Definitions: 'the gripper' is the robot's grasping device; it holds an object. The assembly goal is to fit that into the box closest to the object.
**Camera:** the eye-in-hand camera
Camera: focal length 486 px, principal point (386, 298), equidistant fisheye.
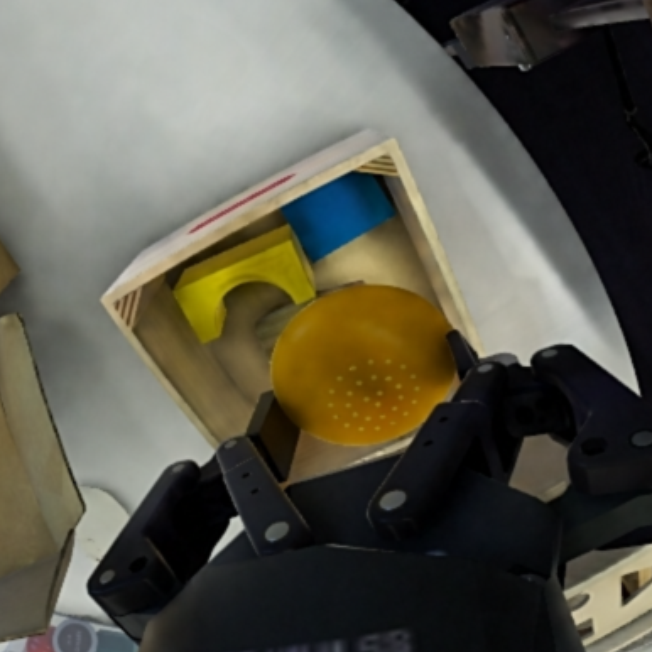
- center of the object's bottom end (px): (363, 363)
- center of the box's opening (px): (315, 356)
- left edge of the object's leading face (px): (274, 381)
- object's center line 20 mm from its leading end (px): (373, 396)
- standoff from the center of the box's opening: 15 mm
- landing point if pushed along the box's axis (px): (358, 345)
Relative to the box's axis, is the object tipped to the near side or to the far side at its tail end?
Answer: far side
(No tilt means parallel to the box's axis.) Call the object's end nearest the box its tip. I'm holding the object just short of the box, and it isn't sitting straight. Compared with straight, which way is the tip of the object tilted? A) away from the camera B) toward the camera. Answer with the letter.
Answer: B
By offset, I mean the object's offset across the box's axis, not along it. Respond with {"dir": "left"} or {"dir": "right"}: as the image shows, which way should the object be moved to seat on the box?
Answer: {"dir": "left"}
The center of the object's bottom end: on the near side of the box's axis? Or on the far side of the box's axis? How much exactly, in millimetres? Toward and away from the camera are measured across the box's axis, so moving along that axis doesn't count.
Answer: near side, 2 mm
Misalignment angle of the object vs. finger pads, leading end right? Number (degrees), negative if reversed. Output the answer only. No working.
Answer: -7
